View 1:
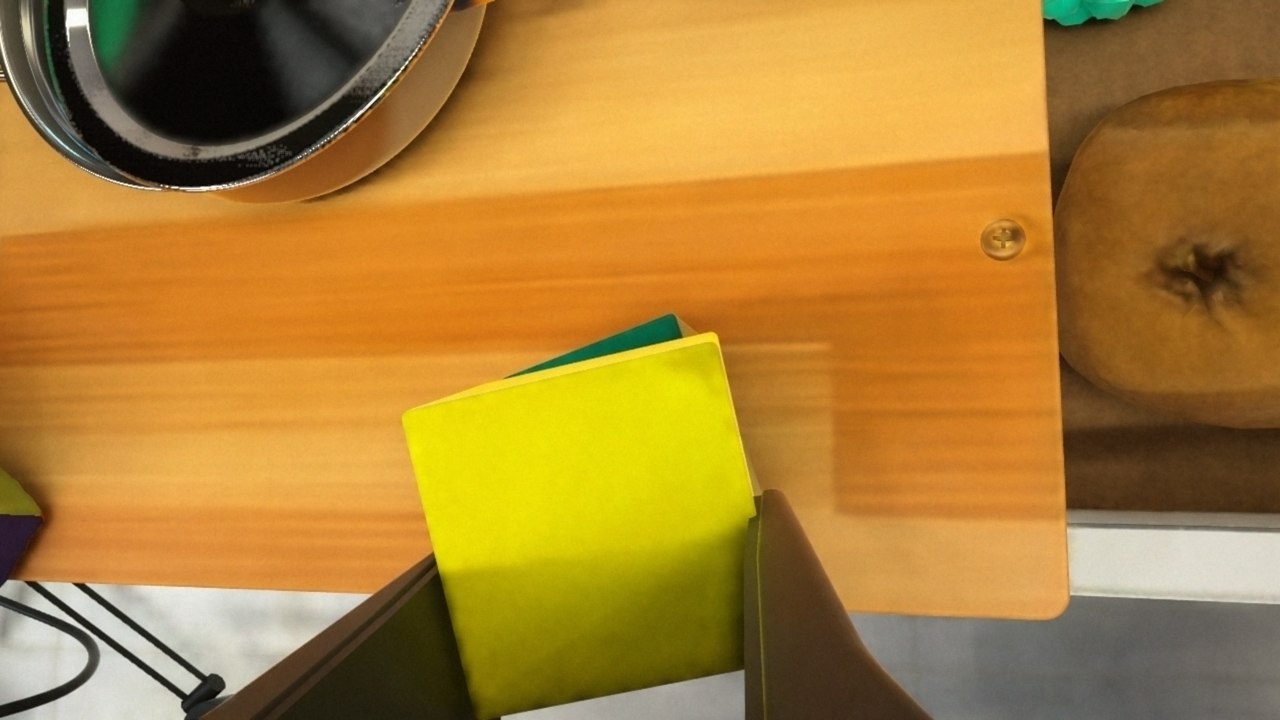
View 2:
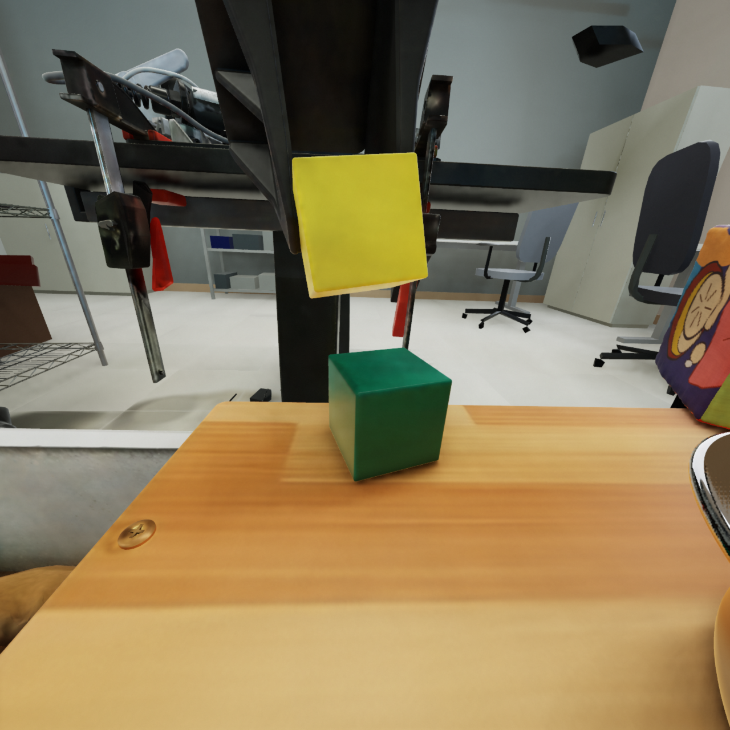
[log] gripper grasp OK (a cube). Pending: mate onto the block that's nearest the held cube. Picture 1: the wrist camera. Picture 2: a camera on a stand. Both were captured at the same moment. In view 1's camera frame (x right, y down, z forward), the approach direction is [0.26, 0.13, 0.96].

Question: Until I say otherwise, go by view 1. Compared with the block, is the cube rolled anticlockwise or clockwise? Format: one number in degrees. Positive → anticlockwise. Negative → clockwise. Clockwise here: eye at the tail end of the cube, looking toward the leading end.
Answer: -7
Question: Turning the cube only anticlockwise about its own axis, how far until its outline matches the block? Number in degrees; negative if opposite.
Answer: 7
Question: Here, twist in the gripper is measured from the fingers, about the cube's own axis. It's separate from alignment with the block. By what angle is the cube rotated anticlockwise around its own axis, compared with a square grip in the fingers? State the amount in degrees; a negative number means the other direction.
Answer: 1
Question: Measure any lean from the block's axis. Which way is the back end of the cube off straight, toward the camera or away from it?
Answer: Toward the camera, by 11°.
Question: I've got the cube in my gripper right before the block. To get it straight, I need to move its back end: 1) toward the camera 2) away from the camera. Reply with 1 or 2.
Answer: 2
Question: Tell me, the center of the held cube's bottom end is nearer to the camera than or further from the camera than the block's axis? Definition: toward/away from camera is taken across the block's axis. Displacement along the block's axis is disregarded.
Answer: nearer
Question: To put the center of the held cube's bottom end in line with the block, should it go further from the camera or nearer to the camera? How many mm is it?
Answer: further, 8.6 mm
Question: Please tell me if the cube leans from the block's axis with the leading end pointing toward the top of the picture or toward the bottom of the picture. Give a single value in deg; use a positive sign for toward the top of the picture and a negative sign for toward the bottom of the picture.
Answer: 10
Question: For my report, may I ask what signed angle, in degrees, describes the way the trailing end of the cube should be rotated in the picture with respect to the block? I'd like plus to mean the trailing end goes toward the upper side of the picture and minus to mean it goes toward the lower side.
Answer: +10°
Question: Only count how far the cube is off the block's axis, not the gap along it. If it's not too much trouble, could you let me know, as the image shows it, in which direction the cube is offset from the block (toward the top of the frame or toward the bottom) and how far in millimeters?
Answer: Toward the bottom of the frame, 5.2 mm
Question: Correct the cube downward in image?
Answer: No
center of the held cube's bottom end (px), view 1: (624, 476)
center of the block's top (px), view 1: (612, 436)
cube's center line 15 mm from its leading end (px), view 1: (610, 503)
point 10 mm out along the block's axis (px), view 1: (591, 432)
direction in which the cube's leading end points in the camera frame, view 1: [0.08, -0.06, 0.99]
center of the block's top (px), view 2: (385, 365)
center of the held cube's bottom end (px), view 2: (361, 289)
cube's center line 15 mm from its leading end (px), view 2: (354, 235)
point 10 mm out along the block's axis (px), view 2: (388, 334)
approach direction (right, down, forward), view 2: [-0.04, 0.92, 0.38]
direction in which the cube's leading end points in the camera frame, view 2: [0.14, 0.97, 0.20]
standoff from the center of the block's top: 21.7 mm
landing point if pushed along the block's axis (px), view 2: (359, 357)
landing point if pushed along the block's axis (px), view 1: (666, 476)
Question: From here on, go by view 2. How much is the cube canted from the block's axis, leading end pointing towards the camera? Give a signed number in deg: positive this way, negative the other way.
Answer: 10
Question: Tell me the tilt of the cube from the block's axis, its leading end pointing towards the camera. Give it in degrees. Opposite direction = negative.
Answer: 10
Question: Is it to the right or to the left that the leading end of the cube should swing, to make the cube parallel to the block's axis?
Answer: left
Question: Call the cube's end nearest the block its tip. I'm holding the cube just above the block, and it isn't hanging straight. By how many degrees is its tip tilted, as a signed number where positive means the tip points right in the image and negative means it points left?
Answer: 11°
